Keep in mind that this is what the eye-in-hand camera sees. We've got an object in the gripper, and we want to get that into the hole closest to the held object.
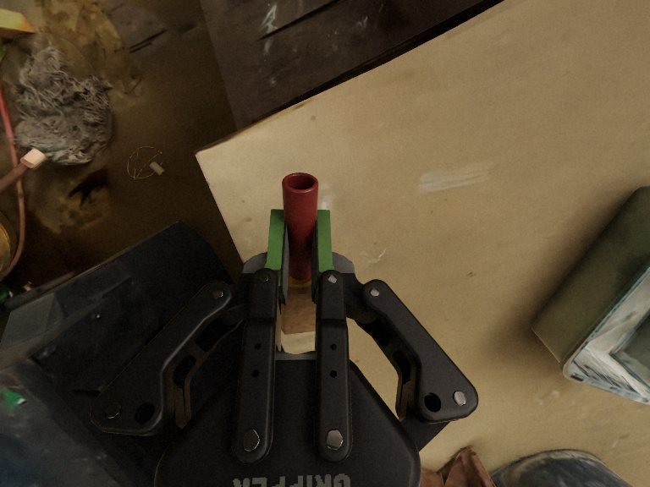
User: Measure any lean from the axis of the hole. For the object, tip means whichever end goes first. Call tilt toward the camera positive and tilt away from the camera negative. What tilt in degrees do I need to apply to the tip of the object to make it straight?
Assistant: +4°

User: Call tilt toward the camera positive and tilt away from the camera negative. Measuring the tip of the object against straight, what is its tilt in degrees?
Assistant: -4°

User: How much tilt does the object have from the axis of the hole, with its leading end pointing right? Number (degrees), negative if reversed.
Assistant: 1

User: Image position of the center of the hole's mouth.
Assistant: (298, 271)

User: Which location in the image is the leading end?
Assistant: (300, 270)

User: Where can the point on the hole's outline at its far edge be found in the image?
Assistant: (298, 260)

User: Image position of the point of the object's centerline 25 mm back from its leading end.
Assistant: (300, 242)

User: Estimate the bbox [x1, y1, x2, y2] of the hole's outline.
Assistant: [281, 260, 314, 284]

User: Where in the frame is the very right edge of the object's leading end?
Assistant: (314, 269)

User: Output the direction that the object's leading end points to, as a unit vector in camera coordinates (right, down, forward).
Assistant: [-0.06, 0.71, 0.70]

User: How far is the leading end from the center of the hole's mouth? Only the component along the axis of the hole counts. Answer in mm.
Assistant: 2.0 mm

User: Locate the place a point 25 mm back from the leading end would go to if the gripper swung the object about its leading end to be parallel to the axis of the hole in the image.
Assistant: (300, 240)

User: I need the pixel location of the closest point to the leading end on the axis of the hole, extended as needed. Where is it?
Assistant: (298, 269)

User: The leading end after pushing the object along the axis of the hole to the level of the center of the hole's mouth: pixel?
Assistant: (300, 272)
